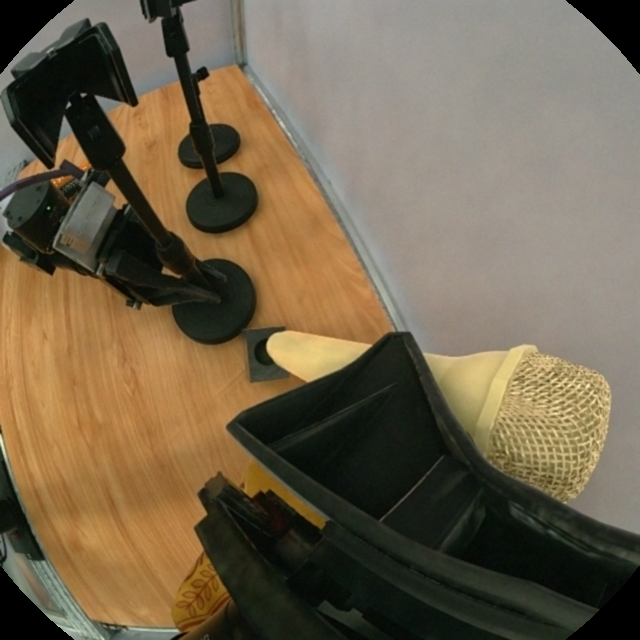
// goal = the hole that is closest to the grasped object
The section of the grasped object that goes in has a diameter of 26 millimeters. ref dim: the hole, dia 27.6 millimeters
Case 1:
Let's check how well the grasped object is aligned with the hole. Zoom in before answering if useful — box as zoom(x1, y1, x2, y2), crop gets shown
zoom(240, 300, 340, 400)
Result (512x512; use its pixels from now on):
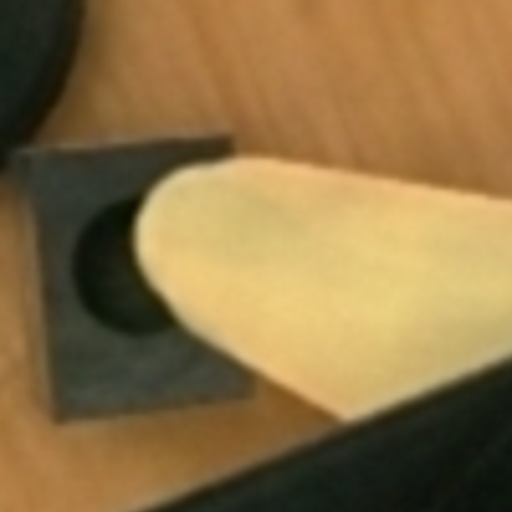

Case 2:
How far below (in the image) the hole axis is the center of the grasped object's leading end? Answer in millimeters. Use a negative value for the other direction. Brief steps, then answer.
Leading end at (201, 236), hole at (140, 266)
Gap along the axis ≈ 32.3 mm
Pushed straight in, it lands at (155, 226)
Its miss has a component of 40.4 px toward the top of the picture
Scale that way ≈ 5.05 px/mm
Offset = 40.4 / 5.05 = 8.0 mm
=> -8.0

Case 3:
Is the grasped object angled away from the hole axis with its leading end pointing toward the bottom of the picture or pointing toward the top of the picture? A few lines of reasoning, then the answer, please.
Leading end at (201, 236)
50 mm back along its center line: (326, 281)
If it were straight, that would be at (301, 256)
The difference has a component of 26.1 px toward the bottom of the picture
At about 6.91 px/mm, that's 26.1 / 6.91 = 3.8 mm
Its rear end leans asin(3.8 / 50) = 4° that way, so its leading end points toward the top of the picture
=> up
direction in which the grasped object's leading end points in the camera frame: [-0.49, -0.05, 0.87]
